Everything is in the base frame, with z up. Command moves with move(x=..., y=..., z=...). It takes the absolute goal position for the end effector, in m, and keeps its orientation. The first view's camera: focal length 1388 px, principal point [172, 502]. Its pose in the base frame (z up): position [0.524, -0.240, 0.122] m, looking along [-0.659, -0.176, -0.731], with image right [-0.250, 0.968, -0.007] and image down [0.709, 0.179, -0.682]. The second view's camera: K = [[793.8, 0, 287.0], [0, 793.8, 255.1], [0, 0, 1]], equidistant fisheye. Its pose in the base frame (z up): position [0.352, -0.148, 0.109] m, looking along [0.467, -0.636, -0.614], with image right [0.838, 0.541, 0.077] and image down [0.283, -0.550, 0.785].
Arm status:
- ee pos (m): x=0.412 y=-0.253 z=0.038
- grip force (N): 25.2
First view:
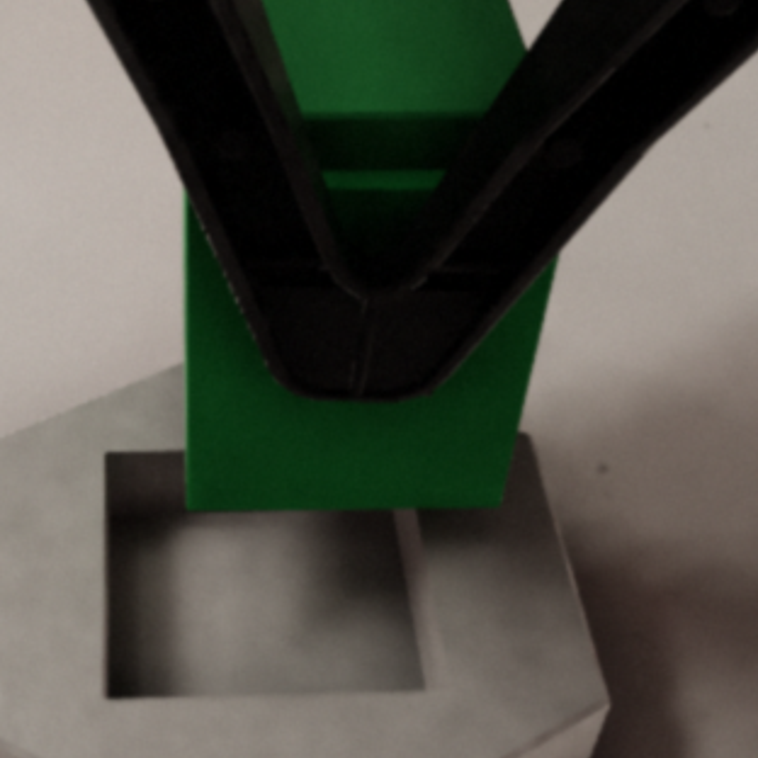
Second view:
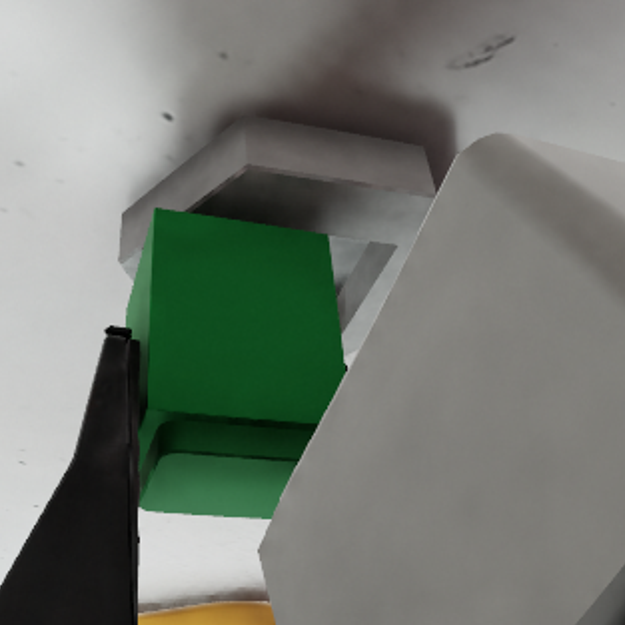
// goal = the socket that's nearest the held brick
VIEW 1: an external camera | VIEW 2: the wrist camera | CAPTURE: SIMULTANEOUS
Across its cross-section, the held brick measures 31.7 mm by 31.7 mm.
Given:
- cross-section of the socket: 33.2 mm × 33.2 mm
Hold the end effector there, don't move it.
move(x=0.412, y=-0.253, z=0.038)
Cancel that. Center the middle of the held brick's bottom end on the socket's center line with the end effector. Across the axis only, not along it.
move(x=0.431, y=-0.256, z=0.038)
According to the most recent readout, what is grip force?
25.2 N
